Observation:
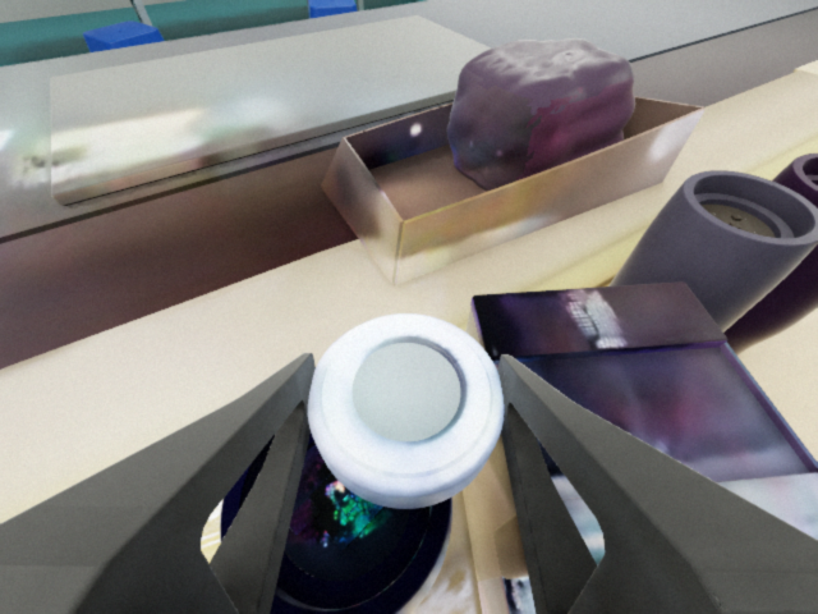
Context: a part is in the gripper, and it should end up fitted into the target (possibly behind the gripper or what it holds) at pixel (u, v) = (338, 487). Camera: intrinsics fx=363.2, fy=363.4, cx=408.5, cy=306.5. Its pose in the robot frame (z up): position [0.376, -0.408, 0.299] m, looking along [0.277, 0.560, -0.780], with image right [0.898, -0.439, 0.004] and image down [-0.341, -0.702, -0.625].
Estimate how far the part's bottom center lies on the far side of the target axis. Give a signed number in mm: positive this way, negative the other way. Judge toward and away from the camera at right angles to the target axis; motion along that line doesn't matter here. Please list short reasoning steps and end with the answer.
Bottom at (405, 408), target at (338, 487)
Gap along the axis ≈ 14.2 mm
Pushed straight in, it lands at (406, 424)
Its miss has a component of 41.4 px further from the camera
Scale that way ≈ 2.95 px/mm
Offset = 41.4 / 2.95 = 14.0 mm
Answer: 14.0
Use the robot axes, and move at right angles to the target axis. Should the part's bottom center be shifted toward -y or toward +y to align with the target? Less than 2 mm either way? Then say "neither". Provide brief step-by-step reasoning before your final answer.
Move to the right ≈ -27.3 mm, along [0.99, -0.16, 0.00]
Move further from the camera ≈ -14.1 mm, along [0.16, 0.99, 0.00]
y: -27.3 × -0.16 + -14.1 × 0.99 = -9.6 mm
Answer: -y
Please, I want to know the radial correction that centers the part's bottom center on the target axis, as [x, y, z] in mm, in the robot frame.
[-29.3, -9.4, 0.0]
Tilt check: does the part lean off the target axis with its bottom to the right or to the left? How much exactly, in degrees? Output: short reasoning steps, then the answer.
Bottom at (405, 408)
10 mm back along its center line: (406, 394)
If it were straight, that would be at (405, 395)
The difference has a component of 0.6 px to the right
At about 3.19 px/mm, that's 0.6 / 3.19 = 0.2 mm
Its back end leans asin(0.2 / 10) = 1° that way, so its bottom points to the left
Answer: left, 1°
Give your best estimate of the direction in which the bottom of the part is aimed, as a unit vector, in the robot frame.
[-0.02, -0.02, -1.00]
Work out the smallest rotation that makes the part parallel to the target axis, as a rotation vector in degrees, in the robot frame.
[1, -1, 0]
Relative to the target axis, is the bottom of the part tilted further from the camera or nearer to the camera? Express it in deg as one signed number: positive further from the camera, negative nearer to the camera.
-1
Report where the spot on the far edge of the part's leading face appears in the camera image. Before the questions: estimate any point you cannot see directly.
(383, 337)
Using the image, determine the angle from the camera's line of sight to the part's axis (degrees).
25°
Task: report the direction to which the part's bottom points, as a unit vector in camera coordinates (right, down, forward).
[-0.01, 0.65, 0.76]
